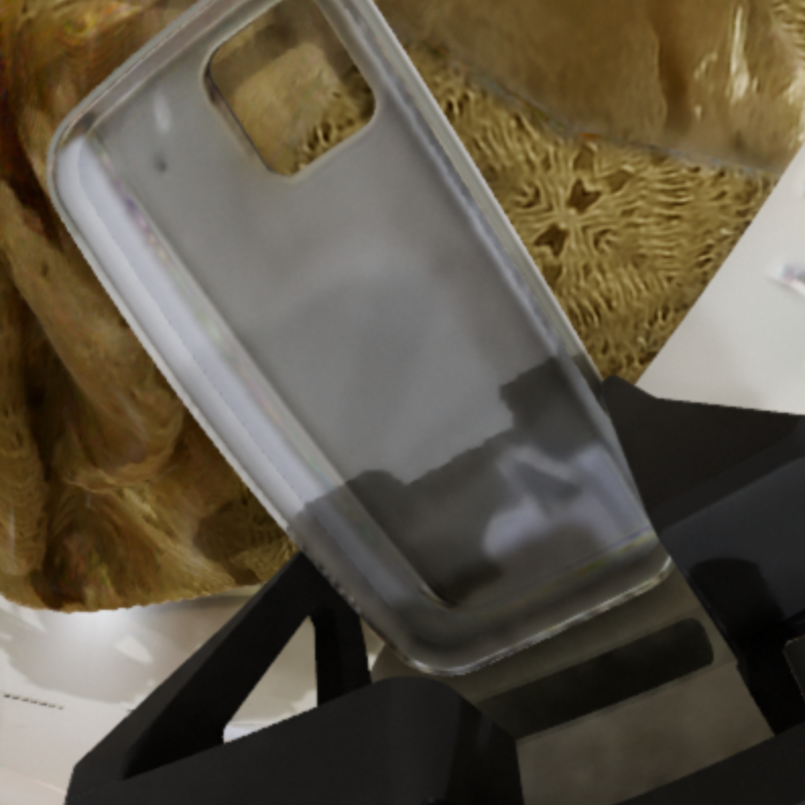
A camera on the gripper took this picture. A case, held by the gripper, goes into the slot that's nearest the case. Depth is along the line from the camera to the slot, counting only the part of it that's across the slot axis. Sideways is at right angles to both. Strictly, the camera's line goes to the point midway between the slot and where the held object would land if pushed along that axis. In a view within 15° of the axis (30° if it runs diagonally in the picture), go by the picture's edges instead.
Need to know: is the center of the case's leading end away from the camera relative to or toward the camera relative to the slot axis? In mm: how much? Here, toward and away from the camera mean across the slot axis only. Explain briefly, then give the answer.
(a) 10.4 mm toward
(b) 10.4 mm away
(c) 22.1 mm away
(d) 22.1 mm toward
Leading end at [559, 621], slot at [553, 699]
Gap along the axis ≈ 7.4 mm
Pushed straight in, it lands at [571, 636]
Its miss has a component of 35.6 px away from the camera
Scale that way ≈ 3.41 px/mm
Offset = 35.6 / 3.41 = 10.4 mm
So: b
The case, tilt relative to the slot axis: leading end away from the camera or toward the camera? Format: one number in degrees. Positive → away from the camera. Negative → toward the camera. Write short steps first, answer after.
Leading end at [559, 621]
50 mm back along its center line: [437, 455]
If it were straight, that would be at [450, 484]
The difference has a component of 37.4 px away from the camera
At about 3.01 px/mm, that's 37.4 / 3.01 = 12.4 mm
Its back end leans asin(12.4 / 50) = 14° that way, so its leading end points toward the camera
So: -14
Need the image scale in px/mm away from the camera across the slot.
3.5
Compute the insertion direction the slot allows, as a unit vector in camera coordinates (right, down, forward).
[0.42, 0.69, 0.59]
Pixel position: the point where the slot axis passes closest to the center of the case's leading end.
[539, 685]
